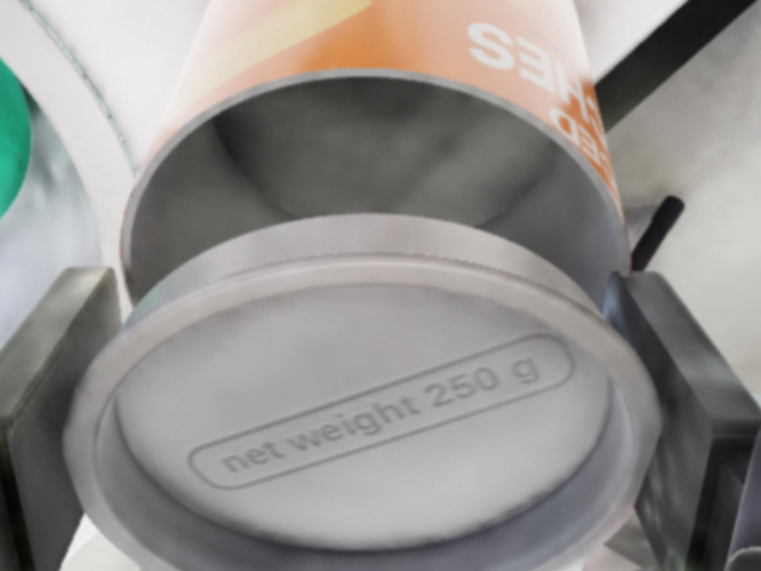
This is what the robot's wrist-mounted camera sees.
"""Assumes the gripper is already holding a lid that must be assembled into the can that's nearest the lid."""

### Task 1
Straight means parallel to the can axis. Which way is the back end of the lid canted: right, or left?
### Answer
It's canted right.

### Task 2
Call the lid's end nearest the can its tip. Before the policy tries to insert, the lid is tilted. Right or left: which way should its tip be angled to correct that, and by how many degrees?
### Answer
Right, 5 degrees

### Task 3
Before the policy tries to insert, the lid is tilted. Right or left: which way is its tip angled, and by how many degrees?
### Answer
Left, 5 degrees

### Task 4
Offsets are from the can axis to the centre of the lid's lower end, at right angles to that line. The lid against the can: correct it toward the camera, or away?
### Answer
toward the camera

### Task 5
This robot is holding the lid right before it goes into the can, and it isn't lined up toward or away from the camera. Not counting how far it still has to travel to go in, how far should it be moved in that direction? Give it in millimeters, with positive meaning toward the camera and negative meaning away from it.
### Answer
+5.1 mm

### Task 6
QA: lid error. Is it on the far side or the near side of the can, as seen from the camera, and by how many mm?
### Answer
Far side, 5.1 mm
